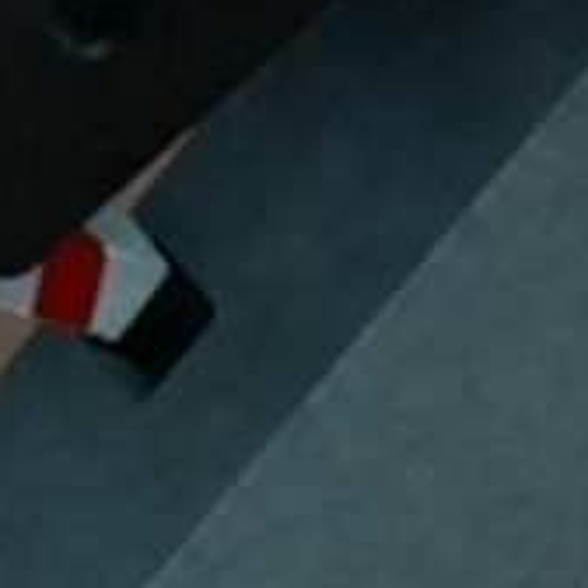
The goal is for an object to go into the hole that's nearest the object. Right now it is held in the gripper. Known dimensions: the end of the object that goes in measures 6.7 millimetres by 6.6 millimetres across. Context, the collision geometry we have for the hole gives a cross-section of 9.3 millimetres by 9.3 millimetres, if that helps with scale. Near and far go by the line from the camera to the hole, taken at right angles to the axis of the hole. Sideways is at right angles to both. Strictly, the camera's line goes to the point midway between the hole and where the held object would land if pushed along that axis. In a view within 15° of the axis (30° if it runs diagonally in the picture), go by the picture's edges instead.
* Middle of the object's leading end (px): (123, 277)
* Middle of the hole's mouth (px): (146, 322)
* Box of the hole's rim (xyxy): [76, 235, 220, 411]
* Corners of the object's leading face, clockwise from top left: (128, 210), (174, 271), (117, 345), (74, 283)
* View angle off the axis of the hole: 44°
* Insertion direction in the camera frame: [0.56, 0.23, 0.80]
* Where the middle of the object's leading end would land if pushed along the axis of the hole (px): (178, 306)

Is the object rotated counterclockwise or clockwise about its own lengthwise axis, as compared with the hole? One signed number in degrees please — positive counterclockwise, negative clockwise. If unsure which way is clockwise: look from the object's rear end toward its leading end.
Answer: -4

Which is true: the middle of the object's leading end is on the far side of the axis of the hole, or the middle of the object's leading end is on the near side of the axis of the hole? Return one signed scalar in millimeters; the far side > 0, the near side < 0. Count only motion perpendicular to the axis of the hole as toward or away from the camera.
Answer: -2.0

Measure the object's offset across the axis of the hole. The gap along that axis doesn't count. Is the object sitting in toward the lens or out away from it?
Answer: in

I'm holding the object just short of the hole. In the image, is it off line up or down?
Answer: up

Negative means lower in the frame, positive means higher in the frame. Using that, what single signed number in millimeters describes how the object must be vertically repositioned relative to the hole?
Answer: -2.1 mm

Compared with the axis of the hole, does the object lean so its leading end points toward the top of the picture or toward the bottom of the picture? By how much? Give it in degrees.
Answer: Up, 7°

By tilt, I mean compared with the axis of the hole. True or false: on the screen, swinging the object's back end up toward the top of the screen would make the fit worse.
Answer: False
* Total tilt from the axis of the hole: 7°
